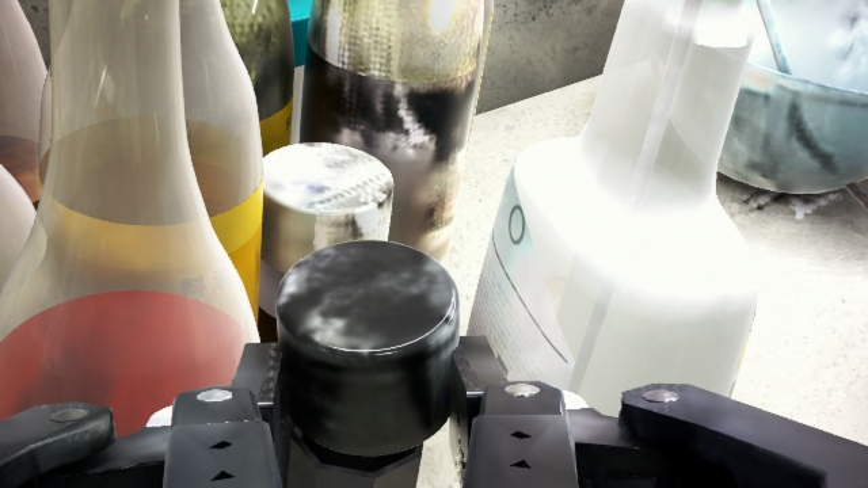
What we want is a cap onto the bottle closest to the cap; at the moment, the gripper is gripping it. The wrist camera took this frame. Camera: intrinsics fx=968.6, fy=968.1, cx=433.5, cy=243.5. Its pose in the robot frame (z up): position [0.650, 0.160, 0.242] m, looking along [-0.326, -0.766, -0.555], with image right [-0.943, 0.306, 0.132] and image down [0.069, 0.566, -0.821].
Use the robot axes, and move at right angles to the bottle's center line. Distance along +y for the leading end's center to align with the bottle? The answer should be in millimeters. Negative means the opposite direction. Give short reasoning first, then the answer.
Move right ≈ -1.4 mm, along [-0.94, 0.34, 0.00]
Move to the far side ≈ -0.8 mm, along [-0.34, -0.94, 0.00]
y: -1.4 × 0.34 + -0.8 × -0.94 = 0.3 mm
=> 0.3
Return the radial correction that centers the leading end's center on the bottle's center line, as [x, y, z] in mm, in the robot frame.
[1.5, 0.3, 0.0]
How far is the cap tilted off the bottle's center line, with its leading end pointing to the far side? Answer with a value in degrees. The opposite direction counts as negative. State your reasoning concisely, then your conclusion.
Leading end at x=370, y=389
20 mm back along its center line: x=367, y=311
If it were straight, that would be at x=380, y=308
The difference has a component of 3.3 px to the near side
At about 3.41 px/mm, that's 3.3 / 3.41 = 1.0 mm
Its back end leans asin(1.0 / 20) = 3° that way, so its leading end points to the far side
=> 3
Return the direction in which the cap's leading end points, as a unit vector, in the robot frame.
[-0.13, -0.01, -0.99]
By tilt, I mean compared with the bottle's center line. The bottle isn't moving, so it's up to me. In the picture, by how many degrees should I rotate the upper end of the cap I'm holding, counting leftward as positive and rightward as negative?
-7°
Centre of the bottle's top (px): x=359, y=424
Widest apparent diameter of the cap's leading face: 173 px
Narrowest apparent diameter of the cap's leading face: 125 px
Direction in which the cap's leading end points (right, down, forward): [-0.01, 0.80, 0.60]
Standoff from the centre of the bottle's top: 8.7 mm
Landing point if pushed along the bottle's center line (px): x=366, y=422
